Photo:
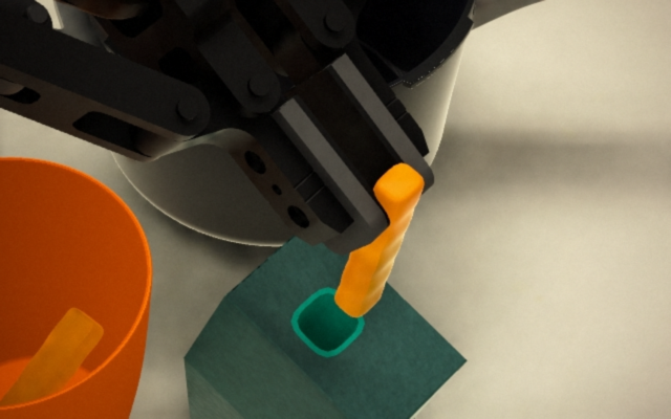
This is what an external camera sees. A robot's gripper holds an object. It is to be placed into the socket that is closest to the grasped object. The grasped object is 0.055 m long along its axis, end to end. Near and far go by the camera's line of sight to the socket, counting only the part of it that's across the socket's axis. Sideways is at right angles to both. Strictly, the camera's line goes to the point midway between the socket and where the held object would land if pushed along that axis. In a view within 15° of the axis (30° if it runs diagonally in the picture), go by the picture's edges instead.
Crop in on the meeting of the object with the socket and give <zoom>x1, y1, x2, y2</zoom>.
<zoom>270, 180, 490, 400</zoom>
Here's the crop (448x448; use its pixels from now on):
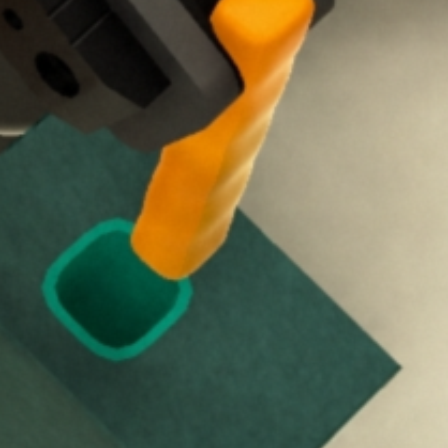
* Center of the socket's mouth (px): (117, 289)
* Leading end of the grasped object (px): (175, 243)
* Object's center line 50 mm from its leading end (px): (257, 26)
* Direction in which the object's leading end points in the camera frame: [-0.18, 0.53, 0.83]
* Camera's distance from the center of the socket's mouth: 55.2 cm
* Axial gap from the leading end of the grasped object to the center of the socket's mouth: 19.8 mm
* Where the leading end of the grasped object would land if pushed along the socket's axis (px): (122, 311)
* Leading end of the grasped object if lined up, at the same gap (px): (170, 220)
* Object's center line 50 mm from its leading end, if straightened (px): (325, 51)

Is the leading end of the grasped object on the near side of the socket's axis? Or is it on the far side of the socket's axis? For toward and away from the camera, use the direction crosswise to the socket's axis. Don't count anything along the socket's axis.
Near side

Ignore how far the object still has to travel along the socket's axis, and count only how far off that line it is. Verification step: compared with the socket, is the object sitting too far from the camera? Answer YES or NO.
NO

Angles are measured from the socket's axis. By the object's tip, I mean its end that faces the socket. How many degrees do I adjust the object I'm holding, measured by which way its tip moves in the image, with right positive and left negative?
-9°

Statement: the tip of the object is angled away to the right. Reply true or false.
true
